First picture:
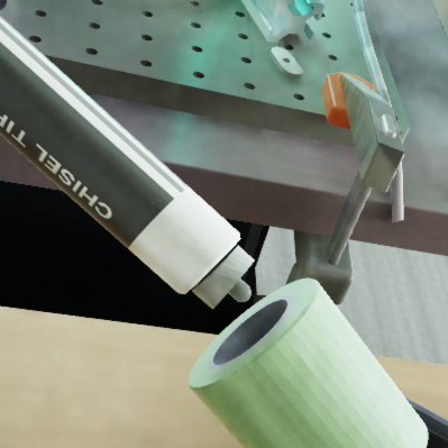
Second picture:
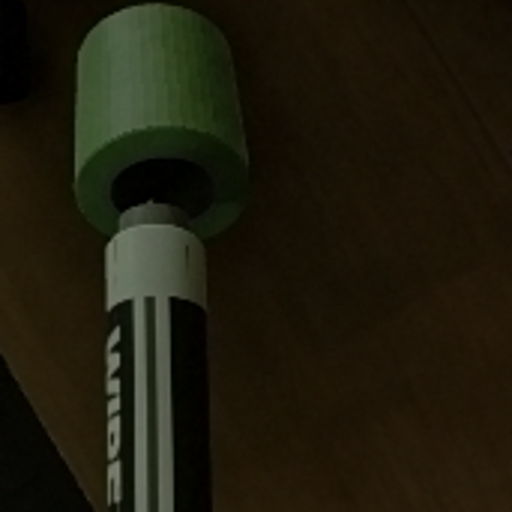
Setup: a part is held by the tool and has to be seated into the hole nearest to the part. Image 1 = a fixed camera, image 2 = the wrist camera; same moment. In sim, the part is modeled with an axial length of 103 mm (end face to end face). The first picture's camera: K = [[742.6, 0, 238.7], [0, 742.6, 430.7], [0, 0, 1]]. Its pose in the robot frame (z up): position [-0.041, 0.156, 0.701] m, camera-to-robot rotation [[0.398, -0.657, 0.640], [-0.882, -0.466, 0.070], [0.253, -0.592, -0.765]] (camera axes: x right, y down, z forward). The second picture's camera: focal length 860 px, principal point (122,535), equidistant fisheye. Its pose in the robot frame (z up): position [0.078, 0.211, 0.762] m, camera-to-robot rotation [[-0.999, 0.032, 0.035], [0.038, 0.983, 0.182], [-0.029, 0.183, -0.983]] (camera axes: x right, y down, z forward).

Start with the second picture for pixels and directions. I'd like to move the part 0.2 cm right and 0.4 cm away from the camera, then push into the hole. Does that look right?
Not yet. Tilt the part's rear end 13 degrees towards the camera, pivoting on its leading end. Then make that move, and push it straight in.
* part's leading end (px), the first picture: (249,299)
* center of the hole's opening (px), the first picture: (250,331)
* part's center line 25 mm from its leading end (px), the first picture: (155,213)
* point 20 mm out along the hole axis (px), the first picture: (188,256)
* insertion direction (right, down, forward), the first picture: [0.62, 0.71, 0.34]
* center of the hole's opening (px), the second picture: (163,192)
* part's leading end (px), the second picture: (154,200)
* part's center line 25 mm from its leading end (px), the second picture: (156,322)
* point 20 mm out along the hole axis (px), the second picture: (168,271)
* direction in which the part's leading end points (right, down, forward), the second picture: [0.00, -0.99, 0.15]
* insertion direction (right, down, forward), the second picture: [-0.02, -0.93, 0.36]
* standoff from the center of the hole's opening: 0.6 cm
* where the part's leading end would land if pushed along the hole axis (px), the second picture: (153,180)
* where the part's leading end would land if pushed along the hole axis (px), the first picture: (265,320)
